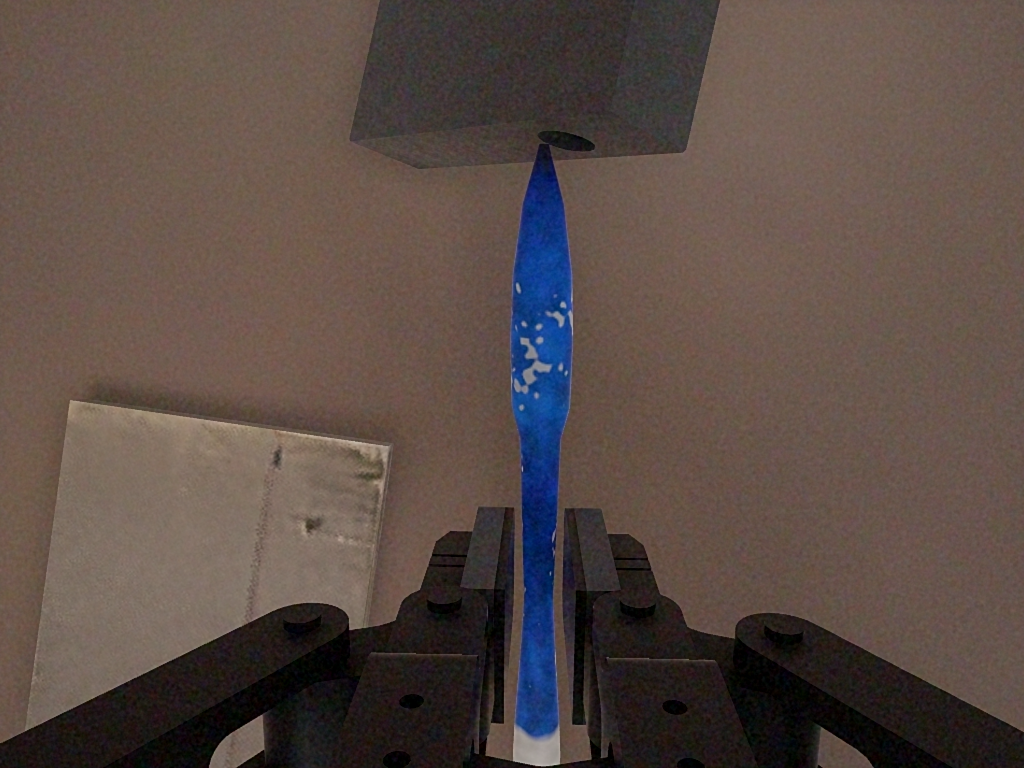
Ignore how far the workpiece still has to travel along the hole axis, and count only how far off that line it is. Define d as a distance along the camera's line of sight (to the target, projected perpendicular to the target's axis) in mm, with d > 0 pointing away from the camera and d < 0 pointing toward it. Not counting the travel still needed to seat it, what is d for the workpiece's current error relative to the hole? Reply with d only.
-1.9

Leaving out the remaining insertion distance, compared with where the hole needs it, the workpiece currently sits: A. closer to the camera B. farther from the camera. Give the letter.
A

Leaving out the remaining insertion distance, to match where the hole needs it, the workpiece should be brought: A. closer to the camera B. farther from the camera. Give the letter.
B

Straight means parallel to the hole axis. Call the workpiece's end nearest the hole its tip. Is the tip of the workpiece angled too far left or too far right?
Too far left

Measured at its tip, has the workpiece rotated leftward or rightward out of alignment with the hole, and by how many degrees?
Leftward, 12.2°

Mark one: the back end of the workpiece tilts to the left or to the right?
right

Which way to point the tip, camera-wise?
Away from the camera.

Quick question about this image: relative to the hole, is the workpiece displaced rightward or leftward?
It's displaced leftward.

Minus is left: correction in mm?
3.6 mm

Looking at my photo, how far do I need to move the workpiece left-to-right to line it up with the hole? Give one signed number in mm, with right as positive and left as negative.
+3.6 mm
